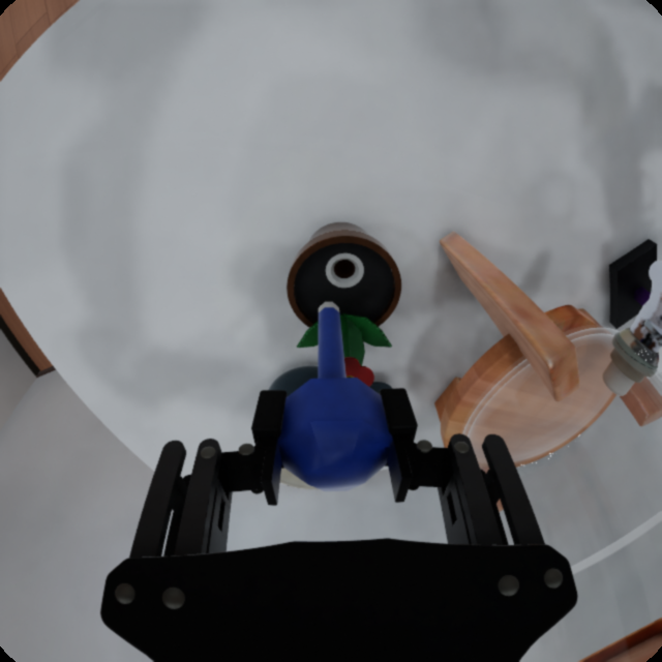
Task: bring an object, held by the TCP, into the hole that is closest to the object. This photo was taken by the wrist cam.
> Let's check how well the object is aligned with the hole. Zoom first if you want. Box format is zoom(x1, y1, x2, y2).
zoom(260, 220, 410, 370)
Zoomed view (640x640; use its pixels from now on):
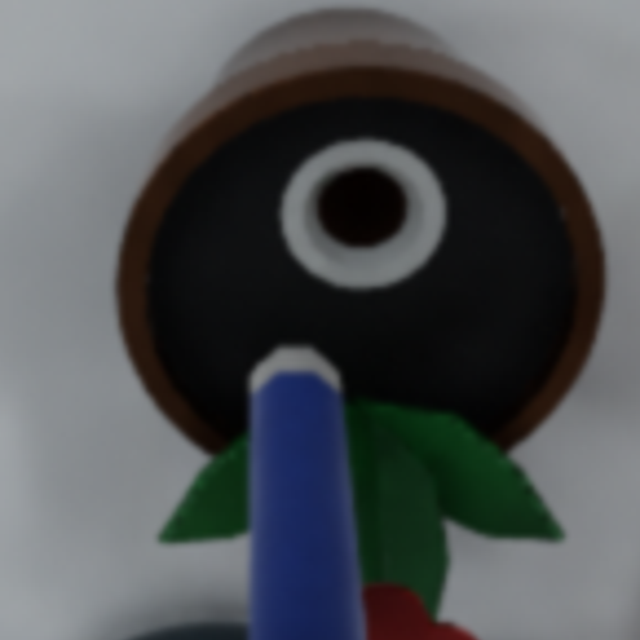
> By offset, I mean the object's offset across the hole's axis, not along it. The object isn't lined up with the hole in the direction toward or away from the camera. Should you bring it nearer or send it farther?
Nearer
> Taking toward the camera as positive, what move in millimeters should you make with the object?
4.4 mm
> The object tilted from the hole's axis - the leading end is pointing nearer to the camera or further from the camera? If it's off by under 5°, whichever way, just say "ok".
ok
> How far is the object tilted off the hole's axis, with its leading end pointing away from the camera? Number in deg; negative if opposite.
1
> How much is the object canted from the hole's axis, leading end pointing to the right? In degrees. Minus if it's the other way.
-1
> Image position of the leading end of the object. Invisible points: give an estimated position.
[294, 378]
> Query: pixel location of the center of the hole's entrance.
[363, 216]
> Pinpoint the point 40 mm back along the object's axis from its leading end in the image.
[305, 605]
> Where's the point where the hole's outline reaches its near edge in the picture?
[360, 164]
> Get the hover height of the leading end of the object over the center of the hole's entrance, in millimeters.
33.3 mm
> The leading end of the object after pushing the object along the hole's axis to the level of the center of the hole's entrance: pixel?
[292, 250]
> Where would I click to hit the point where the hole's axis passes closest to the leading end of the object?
[379, 339]
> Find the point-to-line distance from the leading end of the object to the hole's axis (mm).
10.9 mm
